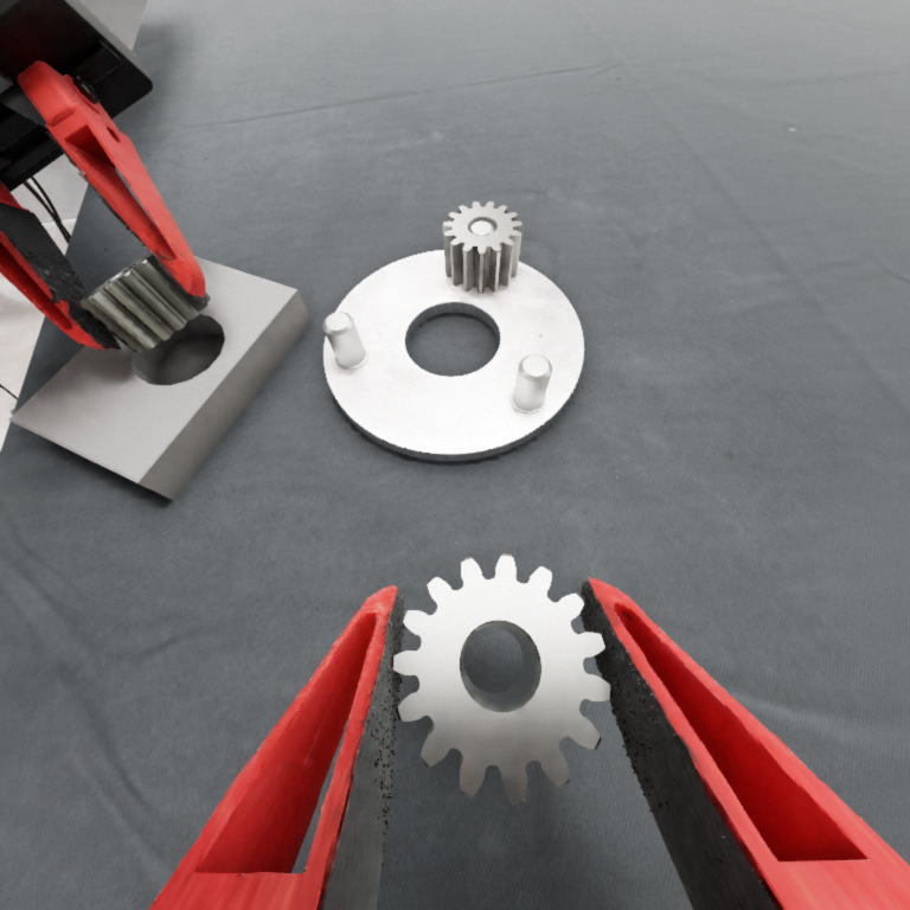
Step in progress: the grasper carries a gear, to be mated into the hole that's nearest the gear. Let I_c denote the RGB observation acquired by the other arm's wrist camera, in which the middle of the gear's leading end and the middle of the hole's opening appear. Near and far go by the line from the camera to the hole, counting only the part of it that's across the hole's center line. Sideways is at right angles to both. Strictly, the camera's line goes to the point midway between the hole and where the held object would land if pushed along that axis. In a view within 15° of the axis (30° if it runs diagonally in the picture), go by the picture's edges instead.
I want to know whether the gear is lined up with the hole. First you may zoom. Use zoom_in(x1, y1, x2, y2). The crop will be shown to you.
zoom_in(60, 220, 280, 440)
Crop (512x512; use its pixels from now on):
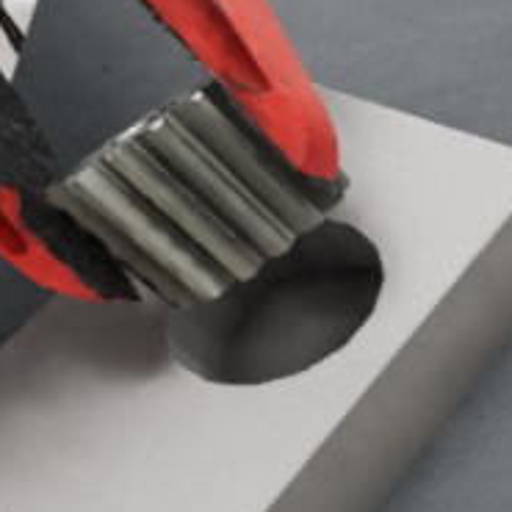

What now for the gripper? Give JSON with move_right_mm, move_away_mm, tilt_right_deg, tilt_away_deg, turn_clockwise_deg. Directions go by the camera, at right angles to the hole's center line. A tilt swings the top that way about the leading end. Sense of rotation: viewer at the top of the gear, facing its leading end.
{"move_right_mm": -6.0, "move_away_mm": -1.5, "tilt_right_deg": 4, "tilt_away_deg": -27, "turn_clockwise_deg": 0}
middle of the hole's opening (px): [275, 297]
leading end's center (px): [265, 242]
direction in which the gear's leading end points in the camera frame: [0.40, 0.61, 0.68]
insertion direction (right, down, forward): [0.04, 0.43, 0.90]
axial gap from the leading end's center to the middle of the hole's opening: 10.1 mm
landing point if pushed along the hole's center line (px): [297, 277]
